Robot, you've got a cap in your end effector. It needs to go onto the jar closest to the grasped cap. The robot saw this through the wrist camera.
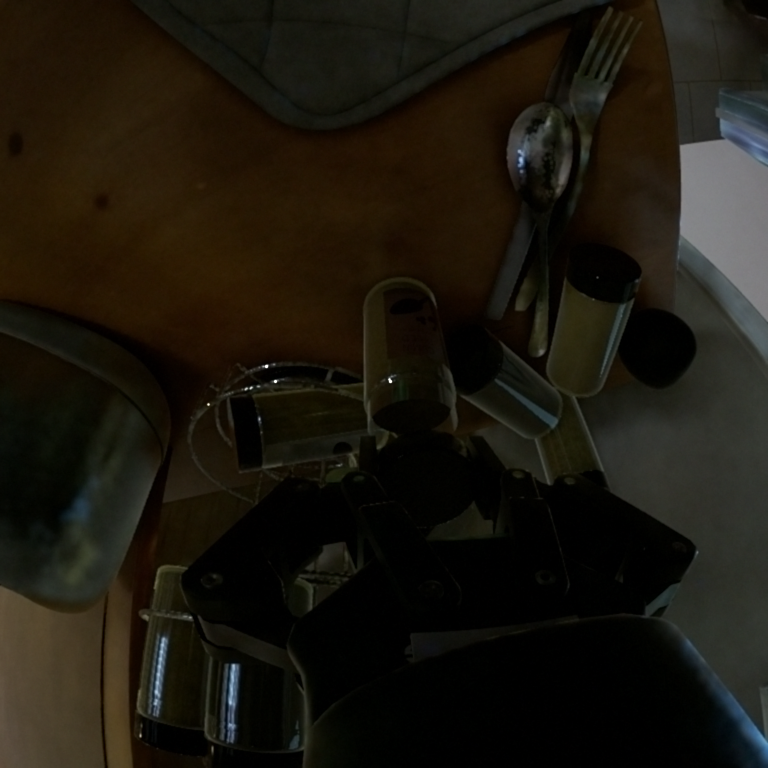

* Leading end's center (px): [423, 471]
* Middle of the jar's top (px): [411, 411]
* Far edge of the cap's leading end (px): [427, 506]
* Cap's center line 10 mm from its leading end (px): [426, 486]
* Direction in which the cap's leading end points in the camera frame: [-0.03, -0.44, 0.90]
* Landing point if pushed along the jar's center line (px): [417, 421]
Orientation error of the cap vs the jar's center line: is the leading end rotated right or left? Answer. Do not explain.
Left
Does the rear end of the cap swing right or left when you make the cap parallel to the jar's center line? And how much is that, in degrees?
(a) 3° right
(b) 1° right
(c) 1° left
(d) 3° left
d
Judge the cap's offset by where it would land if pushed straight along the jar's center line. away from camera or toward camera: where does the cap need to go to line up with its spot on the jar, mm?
toward camera, 9 mm
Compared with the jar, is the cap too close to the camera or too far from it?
Too far
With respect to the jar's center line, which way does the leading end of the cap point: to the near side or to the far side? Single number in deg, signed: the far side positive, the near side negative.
+22
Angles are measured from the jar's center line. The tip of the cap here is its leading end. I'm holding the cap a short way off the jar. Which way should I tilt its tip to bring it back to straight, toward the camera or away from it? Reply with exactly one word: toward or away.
toward
